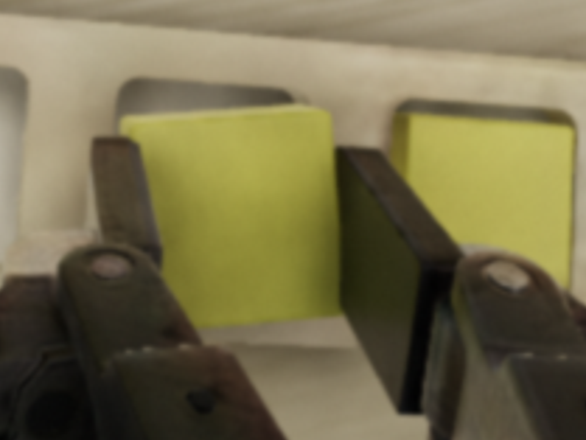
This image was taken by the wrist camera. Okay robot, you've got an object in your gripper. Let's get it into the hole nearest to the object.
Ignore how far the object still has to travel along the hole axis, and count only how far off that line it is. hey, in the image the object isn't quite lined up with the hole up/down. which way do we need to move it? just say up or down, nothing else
up

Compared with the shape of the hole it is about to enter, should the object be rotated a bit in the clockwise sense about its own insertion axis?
Yes

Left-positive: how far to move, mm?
-1.7 mm

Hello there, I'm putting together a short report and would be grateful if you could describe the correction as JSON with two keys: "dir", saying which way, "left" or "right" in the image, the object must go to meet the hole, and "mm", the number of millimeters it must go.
{"dir": "right", "mm": 1.7}

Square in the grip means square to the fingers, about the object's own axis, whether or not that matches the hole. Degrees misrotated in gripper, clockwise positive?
-6°

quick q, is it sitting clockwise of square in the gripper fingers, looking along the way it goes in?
no
